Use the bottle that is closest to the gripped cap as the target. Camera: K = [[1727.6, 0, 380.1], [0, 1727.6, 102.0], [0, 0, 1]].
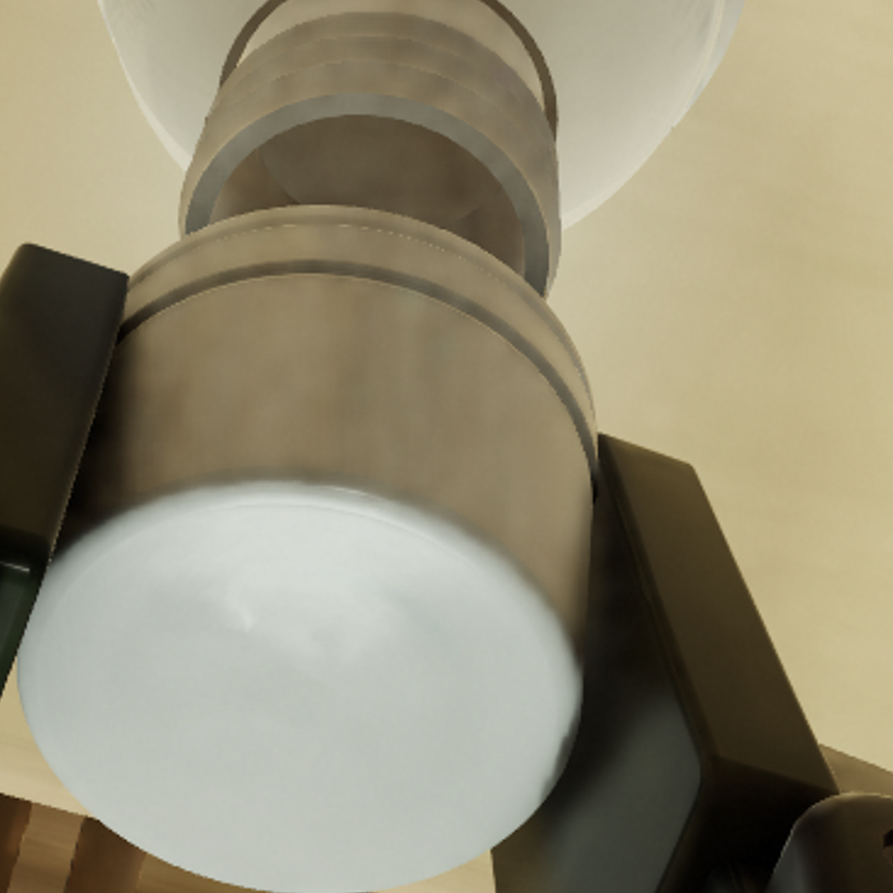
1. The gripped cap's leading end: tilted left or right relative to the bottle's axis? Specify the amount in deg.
Left, 0.8°

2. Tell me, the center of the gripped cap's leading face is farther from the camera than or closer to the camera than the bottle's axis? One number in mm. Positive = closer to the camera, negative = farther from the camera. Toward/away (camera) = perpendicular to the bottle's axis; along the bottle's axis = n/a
-5

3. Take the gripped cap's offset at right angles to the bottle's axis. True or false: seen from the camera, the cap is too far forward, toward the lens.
False
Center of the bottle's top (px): (365, 257)
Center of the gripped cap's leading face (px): (333, 426)
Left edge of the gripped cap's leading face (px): (76, 387)
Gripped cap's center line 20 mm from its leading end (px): (301, 661)
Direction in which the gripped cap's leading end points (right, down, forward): [0.06, -0.45, 0.89]

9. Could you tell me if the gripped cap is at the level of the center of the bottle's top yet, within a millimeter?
No
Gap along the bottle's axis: 12 mm
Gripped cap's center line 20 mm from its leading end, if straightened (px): (296, 657)
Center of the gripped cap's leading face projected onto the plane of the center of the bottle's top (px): (351, 317)
